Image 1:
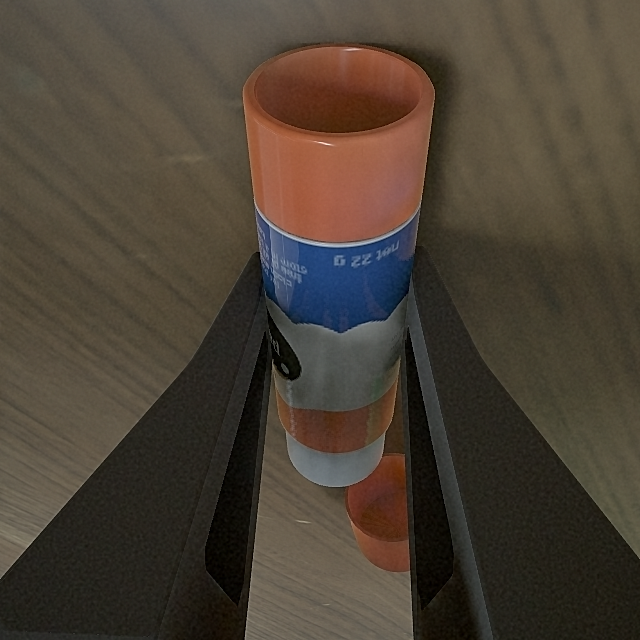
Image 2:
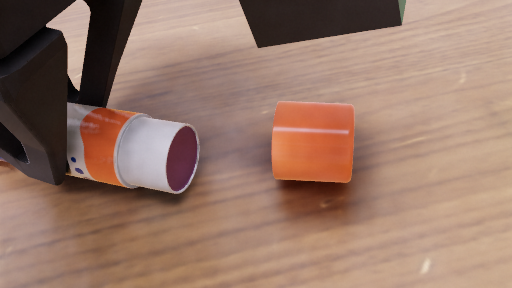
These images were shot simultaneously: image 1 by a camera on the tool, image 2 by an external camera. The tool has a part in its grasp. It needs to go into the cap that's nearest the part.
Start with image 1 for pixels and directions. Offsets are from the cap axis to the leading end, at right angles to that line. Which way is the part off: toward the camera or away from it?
Away from the camera, 2 mm.
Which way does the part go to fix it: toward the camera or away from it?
Toward the camera, 2 mm.
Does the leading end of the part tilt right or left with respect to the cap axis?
Left
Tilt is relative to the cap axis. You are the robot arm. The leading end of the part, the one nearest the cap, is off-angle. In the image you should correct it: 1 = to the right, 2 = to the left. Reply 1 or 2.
1
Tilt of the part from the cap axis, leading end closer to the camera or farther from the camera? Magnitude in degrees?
Farther, 1.4 deg
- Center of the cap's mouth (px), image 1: [391, 495]
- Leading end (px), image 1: [335, 442]
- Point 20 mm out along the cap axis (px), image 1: [385, 460]
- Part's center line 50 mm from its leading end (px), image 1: [336, 309]
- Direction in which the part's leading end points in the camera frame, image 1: [0.01, 0.66, 0.75]
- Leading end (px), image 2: [183, 159]
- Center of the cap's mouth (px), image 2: [277, 140]
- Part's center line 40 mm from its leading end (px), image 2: [88, 141]
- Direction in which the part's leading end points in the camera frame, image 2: [0.94, 0.15, -0.30]
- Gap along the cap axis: 31 mm
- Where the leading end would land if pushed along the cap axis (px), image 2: [273, 164]
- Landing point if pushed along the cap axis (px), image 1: [350, 497]
